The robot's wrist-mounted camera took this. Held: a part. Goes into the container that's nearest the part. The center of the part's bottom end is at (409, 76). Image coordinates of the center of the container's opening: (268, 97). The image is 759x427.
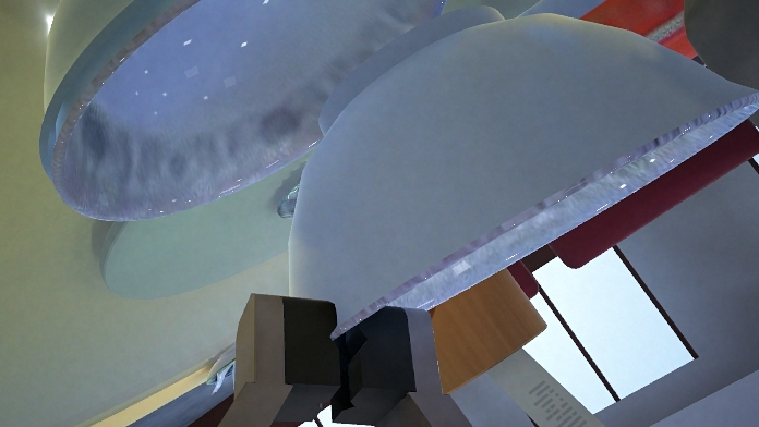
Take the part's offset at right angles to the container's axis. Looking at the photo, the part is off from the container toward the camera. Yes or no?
Yes
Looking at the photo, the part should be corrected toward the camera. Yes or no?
No
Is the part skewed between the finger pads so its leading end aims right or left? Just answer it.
Left
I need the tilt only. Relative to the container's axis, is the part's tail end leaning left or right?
Left
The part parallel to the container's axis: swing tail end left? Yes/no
No
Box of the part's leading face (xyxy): [318, 5, 501, 135]
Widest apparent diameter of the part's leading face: 213 px
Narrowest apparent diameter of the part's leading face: 69 px
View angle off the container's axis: 67 degrees
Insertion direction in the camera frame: [-0.54, -0.82, 0.19]
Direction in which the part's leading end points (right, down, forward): [-0.48, -0.86, 0.18]
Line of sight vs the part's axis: 71 degrees
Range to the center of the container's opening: 19.5 cm
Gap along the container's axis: 20.9 mm
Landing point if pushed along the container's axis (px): (362, 8)
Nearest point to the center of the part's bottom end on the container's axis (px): (310, 161)
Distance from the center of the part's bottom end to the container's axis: 33.6 mm
